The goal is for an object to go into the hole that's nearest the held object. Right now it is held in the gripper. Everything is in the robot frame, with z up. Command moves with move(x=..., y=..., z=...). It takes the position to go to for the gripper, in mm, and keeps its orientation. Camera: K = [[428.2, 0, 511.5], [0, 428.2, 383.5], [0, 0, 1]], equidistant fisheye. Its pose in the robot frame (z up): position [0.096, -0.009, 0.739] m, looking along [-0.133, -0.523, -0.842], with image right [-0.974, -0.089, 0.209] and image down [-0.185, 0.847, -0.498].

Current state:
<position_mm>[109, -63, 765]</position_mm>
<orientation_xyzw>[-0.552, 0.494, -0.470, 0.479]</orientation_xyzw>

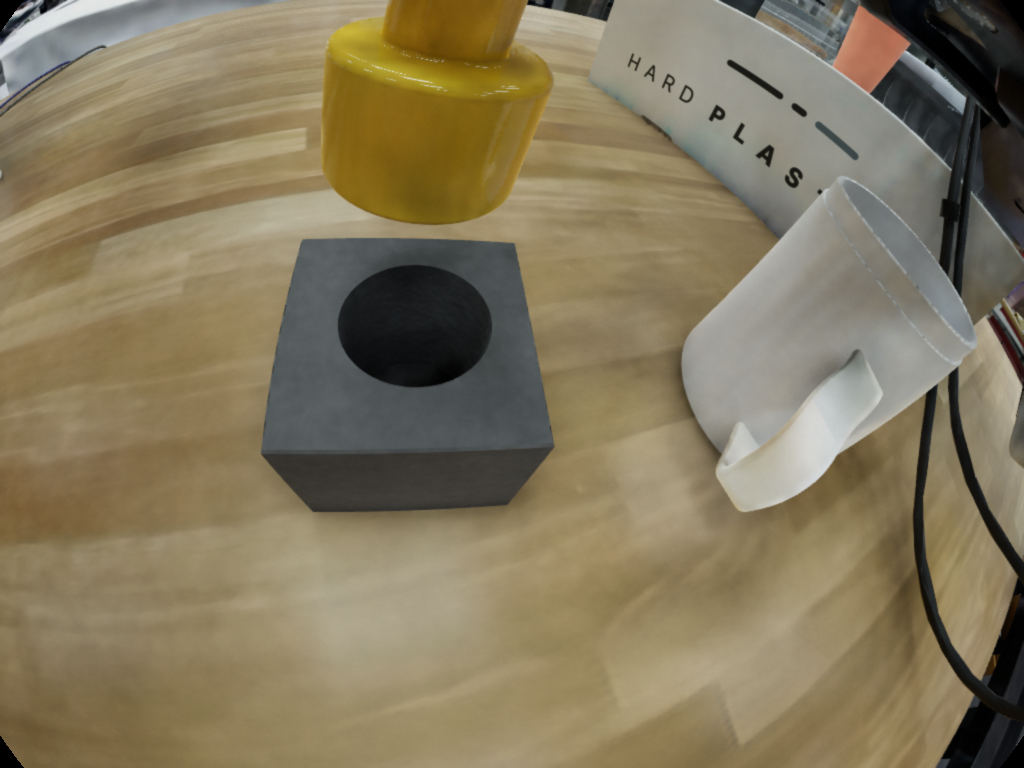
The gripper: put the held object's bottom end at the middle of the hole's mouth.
move(x=107, y=-58, z=734)
